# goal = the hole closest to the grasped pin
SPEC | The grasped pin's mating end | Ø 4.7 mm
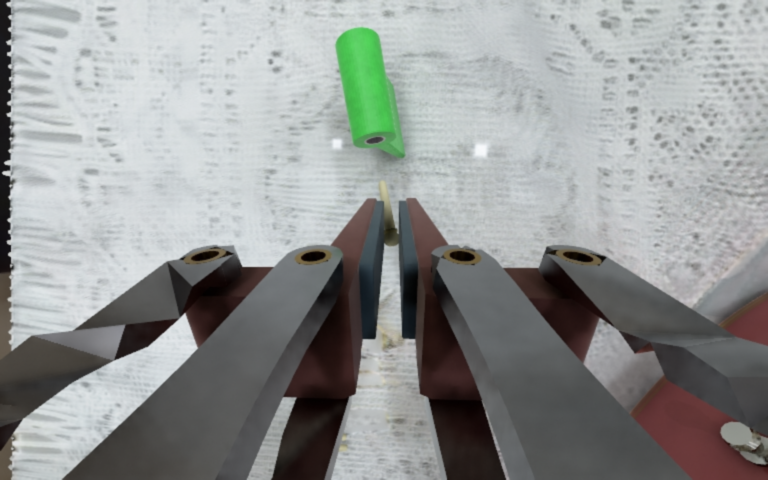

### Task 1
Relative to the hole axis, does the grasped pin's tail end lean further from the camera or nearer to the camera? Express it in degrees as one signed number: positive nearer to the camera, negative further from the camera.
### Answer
+13.4
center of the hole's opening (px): (374, 140)
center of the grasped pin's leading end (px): (382, 181)
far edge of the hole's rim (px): (375, 143)
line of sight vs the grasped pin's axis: 66.8°
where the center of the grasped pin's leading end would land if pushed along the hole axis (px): (374, 139)
